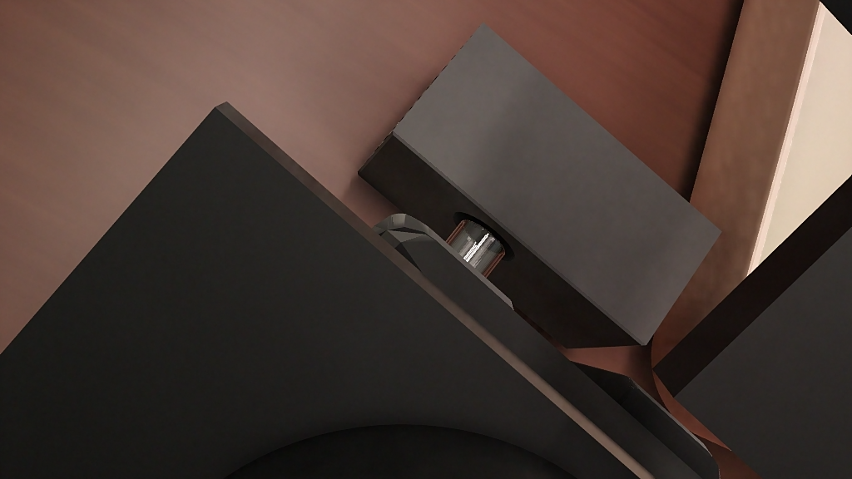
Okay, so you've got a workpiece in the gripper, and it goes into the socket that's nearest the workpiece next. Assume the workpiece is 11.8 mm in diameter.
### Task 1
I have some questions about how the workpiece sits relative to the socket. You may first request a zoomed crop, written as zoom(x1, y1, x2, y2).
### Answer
zoom(420, 170, 540, 290)
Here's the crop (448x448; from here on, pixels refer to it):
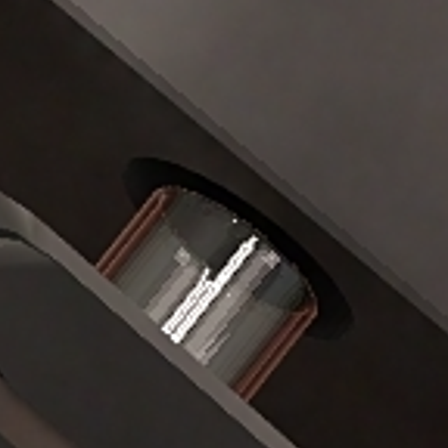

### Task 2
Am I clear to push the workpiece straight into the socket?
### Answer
Yes. It's lined up and straight, so slide it straight in.

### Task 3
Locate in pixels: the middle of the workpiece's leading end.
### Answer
(236, 252)

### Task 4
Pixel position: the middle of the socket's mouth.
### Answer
(236, 249)

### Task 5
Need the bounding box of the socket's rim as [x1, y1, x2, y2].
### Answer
[121, 157, 353, 340]

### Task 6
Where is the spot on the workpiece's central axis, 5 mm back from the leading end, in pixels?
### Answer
(185, 316)

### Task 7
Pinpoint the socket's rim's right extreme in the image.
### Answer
(349, 335)

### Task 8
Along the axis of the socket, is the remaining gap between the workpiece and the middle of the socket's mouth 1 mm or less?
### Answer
yes

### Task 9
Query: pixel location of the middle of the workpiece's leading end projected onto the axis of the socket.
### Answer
(234, 252)

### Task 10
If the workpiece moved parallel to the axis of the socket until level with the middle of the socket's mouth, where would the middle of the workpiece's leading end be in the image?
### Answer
(237, 249)
